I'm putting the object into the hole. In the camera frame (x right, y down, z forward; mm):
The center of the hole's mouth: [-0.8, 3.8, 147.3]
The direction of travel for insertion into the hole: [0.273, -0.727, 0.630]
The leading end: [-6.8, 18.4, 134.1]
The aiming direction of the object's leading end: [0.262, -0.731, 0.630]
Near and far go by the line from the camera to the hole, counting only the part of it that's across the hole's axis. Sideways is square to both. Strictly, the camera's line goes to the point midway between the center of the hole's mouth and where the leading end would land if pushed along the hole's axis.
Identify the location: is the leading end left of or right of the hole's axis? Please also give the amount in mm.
Left, 0.5 mm
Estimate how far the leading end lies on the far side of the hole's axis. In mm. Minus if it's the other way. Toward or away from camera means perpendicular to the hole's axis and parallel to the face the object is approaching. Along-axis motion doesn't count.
-0.3
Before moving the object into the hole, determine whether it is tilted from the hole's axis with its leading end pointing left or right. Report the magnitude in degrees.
Left, 1 degree
